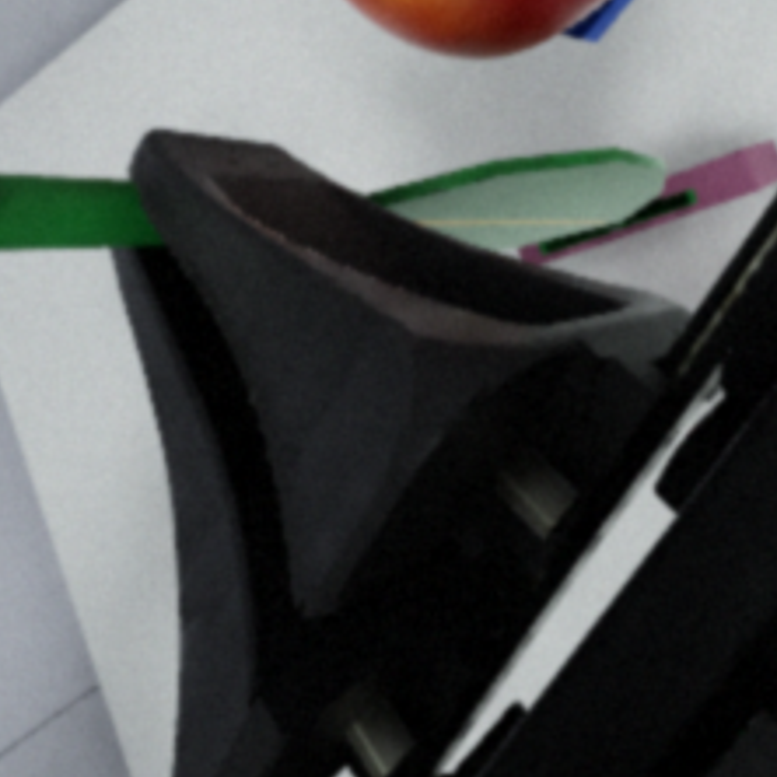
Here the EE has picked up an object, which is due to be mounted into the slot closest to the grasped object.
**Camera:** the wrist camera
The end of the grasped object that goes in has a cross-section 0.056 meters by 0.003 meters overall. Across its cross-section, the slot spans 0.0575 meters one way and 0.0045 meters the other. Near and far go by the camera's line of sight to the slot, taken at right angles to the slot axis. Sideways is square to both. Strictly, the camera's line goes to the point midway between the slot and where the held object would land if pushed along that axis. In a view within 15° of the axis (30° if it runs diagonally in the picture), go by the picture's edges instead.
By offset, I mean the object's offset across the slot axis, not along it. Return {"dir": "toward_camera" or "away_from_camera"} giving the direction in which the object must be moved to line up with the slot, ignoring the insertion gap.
{"dir": "away_from_camera"}
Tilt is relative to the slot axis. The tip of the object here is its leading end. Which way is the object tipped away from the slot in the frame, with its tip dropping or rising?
dropping
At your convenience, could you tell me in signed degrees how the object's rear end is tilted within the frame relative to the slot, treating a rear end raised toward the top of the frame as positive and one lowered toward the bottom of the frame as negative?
+9°
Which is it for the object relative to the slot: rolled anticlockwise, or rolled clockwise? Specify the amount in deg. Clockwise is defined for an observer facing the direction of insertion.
1° anticlockwise
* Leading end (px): x=620, y=217
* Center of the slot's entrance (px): x=613, y=224
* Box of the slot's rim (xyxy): [543, 191, 691, 253]
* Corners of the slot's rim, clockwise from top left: x=543, y=241, x=686, y=191, x=691, y=204, x=547, y=253
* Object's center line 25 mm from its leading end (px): x=583, y=217
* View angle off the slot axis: 27°
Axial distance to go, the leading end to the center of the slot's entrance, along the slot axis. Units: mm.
Can't tell exactly from this far: about 0 to 13 mm. A closer look would help.
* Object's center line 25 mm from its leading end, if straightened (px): x=585, y=231
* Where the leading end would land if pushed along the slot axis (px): x=627, y=214
